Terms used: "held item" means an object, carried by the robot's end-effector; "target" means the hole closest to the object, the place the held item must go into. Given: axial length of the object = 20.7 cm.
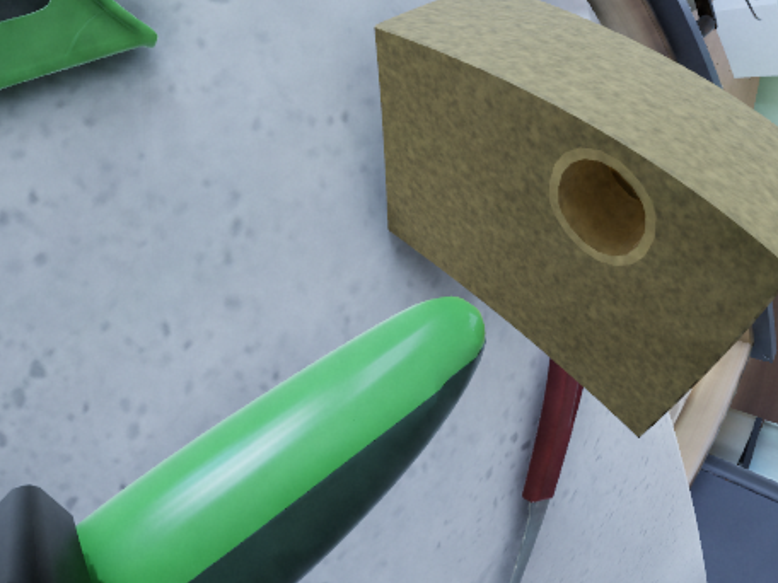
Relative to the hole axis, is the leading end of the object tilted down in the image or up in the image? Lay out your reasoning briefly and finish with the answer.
Leading end at [473, 310]
30 mm back along its center line: [284, 480]
If it were straight, that would be at [279, 474]
The difference has a component of 7.7 px down in the image
At about 9.31 px/mm, that's 7.7 / 9.31 = 0.8 mm
Its rear end leans asin(0.8 / 30) = 2° that way, so its leading end points up in the image
Answer: up

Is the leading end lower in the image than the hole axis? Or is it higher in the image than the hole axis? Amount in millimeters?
higher, 1.9 mm

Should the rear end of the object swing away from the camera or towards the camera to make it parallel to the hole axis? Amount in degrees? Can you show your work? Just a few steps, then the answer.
If it were straight, the object would be seen about 60° from end-on
It's seen about 61° from end-on
Its rear end leans 61 - 60 = 1° away from the camera, so its leading end points towards the camera
Answer: towards, 1°

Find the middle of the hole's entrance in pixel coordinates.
[600, 209]

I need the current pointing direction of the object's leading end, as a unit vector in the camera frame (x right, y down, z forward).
[0.76, -0.63, 0.15]

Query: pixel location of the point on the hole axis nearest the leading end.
[482, 322]

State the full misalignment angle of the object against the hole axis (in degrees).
2°
